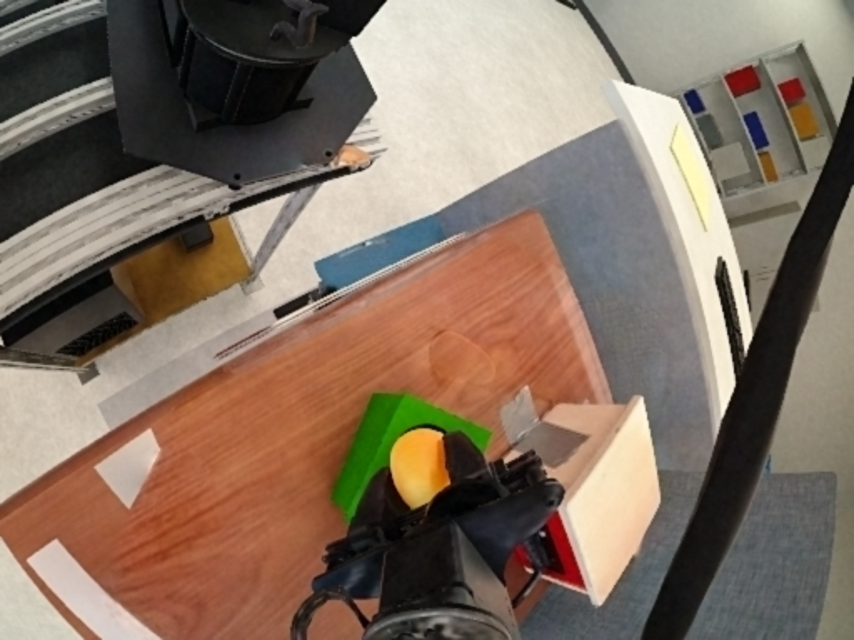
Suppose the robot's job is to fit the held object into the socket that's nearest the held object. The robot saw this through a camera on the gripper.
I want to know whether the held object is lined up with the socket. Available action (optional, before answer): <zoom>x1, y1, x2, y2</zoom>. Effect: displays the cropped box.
<zoom>360, 350, 530, 520</zoom>
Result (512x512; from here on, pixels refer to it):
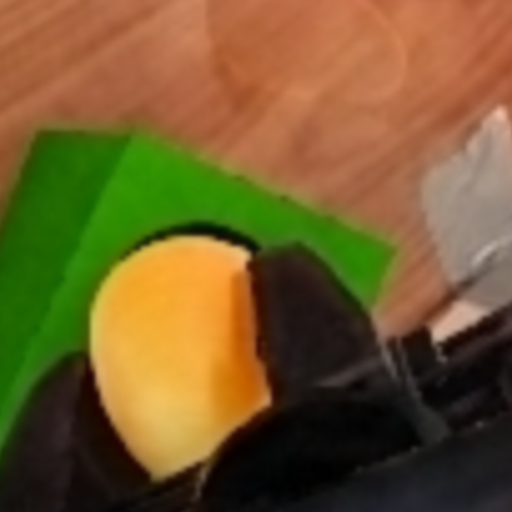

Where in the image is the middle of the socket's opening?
(199, 319)

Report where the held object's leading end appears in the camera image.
(191, 327)

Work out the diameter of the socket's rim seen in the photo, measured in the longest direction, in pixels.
197 px

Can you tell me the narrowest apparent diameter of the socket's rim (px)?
191 px

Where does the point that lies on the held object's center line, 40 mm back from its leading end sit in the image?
(190, 441)

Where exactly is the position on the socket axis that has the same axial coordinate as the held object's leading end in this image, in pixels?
(201, 325)

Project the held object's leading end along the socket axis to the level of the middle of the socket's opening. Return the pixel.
(189, 321)

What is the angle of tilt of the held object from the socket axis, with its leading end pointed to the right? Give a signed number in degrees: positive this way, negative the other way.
2

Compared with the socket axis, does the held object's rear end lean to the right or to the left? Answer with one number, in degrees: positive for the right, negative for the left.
-2

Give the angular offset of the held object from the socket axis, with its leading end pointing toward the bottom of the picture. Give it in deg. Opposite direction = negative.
-19

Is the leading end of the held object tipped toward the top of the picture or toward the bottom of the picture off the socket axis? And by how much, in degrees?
Up, 19°
